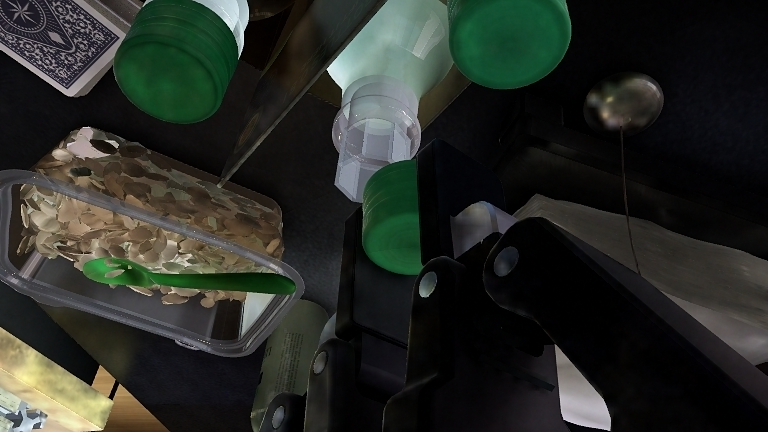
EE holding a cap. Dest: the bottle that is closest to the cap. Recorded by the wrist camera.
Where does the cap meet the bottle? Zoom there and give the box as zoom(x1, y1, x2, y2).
zoom(280, 90, 560, 370)
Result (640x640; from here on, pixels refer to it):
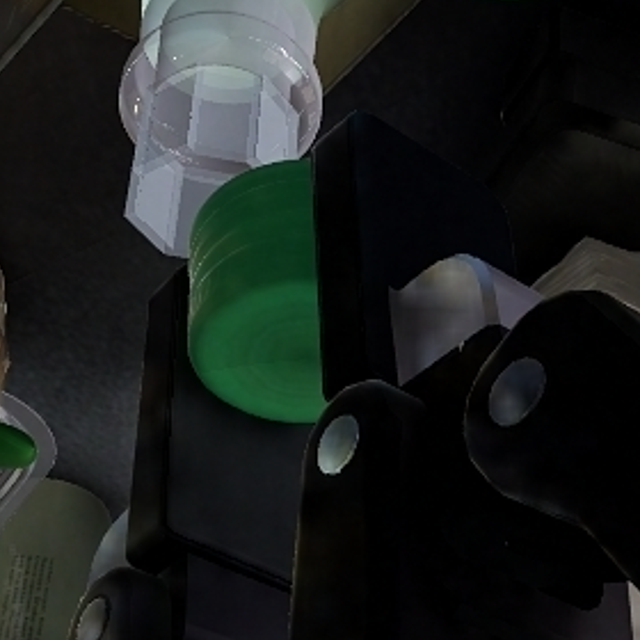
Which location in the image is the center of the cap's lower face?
[303, 233]
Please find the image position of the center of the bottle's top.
[208, 206]
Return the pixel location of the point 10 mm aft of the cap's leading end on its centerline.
[305, 299]
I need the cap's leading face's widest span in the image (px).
223
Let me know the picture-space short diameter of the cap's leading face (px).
158
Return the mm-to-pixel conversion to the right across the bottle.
8.6
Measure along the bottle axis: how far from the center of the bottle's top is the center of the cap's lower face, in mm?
6 mm
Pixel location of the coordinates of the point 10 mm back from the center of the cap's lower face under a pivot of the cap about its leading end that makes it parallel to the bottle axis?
[299, 301]
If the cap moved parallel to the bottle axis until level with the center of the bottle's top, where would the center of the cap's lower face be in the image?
[305, 197]
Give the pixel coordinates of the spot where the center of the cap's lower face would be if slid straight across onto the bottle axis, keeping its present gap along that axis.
[204, 242]
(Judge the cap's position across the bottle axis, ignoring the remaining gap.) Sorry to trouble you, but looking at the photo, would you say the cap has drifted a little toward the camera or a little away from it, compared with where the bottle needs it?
toward
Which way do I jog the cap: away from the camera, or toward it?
away
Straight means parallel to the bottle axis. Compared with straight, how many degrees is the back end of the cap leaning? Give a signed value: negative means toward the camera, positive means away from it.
-2°
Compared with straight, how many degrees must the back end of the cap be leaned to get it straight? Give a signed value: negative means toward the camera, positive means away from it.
+2°
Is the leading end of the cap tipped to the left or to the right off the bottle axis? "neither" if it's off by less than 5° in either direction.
neither
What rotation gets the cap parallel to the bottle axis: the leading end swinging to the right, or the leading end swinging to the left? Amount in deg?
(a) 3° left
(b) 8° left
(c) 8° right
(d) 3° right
d
